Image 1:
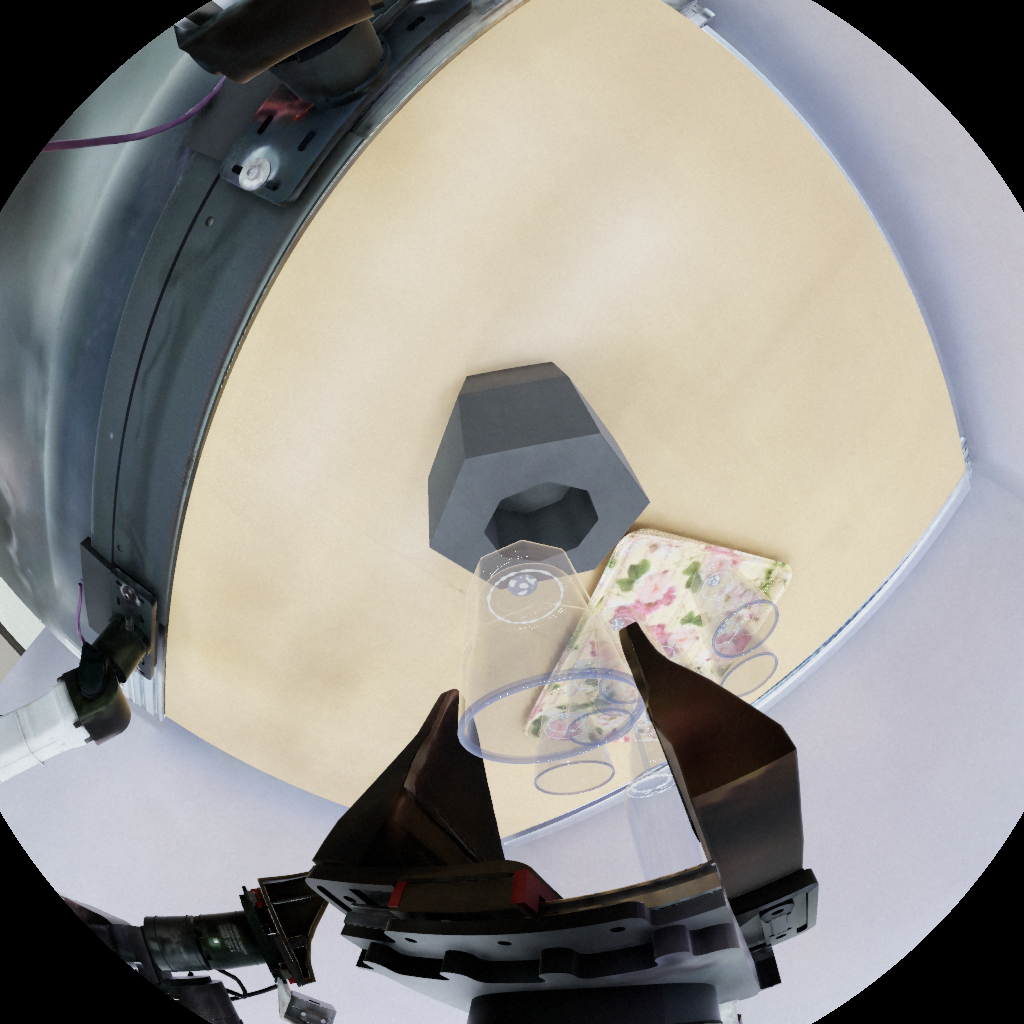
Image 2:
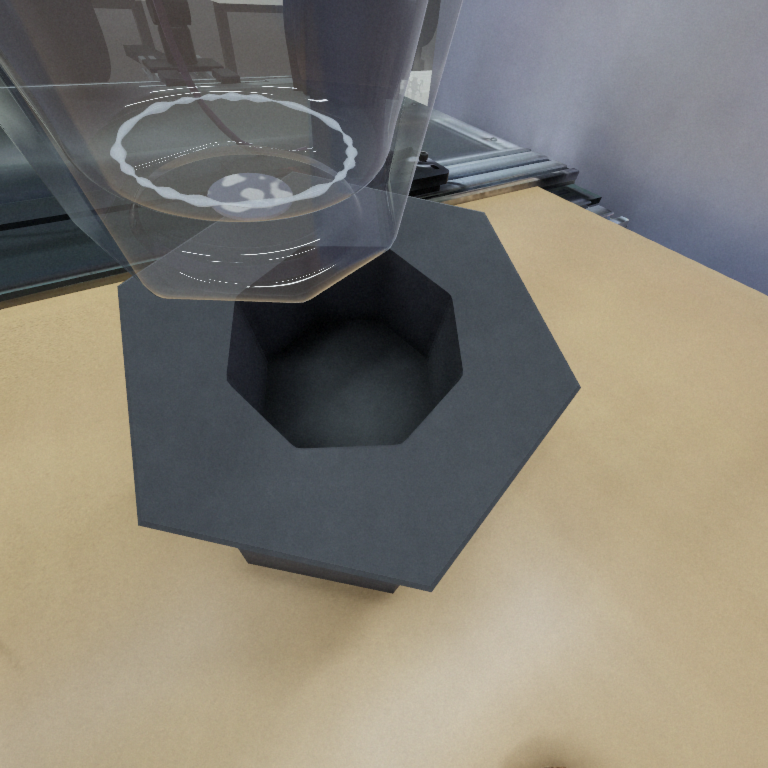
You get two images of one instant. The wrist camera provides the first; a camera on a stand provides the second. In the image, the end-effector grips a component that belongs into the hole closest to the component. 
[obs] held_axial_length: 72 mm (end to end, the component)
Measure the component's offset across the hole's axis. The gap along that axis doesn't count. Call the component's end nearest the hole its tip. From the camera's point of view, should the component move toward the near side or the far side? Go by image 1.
Toward the far side.
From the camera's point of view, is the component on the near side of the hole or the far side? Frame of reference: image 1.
The near side.
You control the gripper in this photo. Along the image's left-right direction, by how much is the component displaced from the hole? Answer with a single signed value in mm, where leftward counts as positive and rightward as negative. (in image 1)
+15.8 mm
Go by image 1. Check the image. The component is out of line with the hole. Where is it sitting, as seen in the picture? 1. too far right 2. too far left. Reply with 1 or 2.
2
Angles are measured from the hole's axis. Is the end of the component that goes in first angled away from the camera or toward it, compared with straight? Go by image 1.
away
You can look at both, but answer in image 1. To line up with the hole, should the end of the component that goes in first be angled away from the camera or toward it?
toward
